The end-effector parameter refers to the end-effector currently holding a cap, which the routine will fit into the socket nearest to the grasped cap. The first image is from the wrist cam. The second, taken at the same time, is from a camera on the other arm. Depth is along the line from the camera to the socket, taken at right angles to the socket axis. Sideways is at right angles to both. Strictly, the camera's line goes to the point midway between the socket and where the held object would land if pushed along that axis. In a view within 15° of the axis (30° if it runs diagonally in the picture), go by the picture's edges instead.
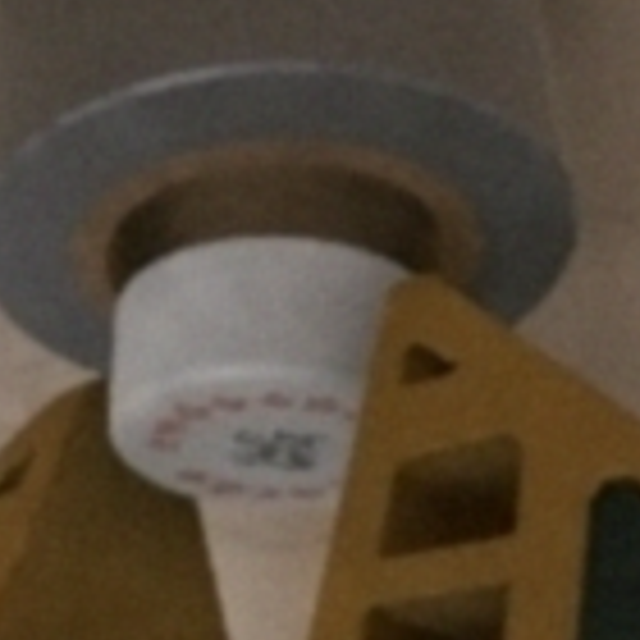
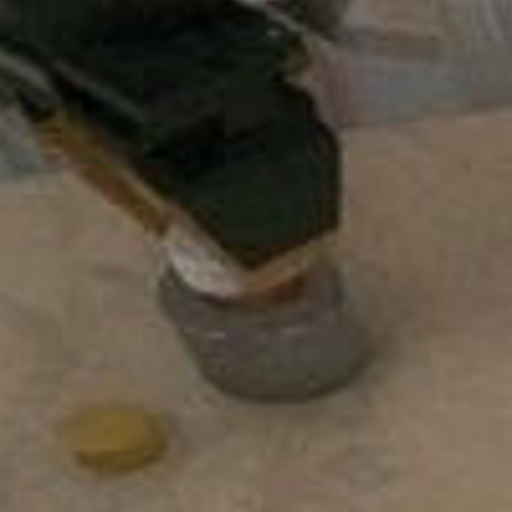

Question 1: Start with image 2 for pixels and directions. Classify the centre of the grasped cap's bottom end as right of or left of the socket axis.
Left
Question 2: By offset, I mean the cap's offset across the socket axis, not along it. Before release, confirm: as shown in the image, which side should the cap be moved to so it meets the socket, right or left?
Right
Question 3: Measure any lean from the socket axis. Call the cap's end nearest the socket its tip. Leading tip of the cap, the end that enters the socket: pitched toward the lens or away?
Away
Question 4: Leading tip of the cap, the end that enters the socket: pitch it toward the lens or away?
Toward the lens
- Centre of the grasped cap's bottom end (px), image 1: (279, 324)
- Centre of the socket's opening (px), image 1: (277, 264)
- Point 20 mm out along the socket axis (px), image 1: (286, 449)
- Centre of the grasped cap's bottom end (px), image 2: (229, 267)
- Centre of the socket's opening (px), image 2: (251, 286)
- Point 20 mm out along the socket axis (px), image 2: (226, 239)
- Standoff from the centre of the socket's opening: 8.9 mm
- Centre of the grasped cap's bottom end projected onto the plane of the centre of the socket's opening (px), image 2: (240, 287)
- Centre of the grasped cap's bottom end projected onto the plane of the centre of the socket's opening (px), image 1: (275, 244)
